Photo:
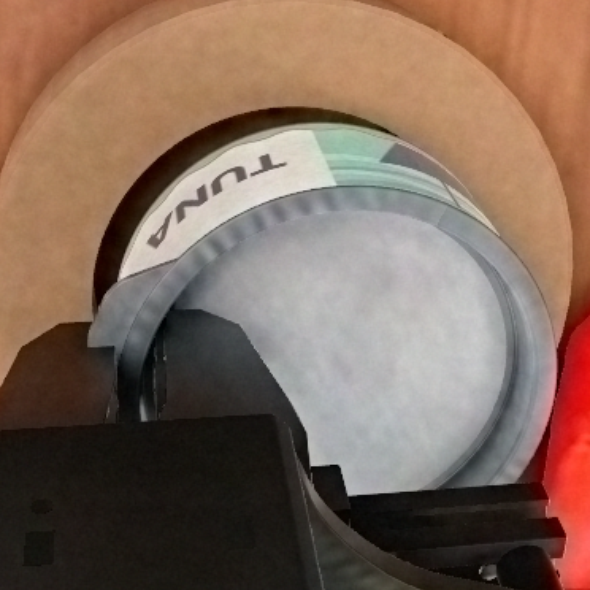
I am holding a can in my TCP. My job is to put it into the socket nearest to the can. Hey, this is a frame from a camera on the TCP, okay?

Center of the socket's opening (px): (289, 296)
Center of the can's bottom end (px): (309, 302)
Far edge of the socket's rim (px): (348, 453)
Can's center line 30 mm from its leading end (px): (341, 389)
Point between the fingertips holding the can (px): (137, 378)
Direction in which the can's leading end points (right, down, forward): [-0.19, -0.40, 0.90]
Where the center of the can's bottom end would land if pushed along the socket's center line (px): (301, 281)
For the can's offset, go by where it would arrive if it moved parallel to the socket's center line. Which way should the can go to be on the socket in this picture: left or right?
left
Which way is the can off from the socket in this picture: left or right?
right
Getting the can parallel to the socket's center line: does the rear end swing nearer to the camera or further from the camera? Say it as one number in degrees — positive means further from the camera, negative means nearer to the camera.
-4
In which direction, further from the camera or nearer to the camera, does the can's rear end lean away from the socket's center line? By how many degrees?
Further, 4°
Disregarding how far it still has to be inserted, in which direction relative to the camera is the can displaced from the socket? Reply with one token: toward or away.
toward
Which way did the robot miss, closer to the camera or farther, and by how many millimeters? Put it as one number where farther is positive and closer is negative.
-1.7 mm
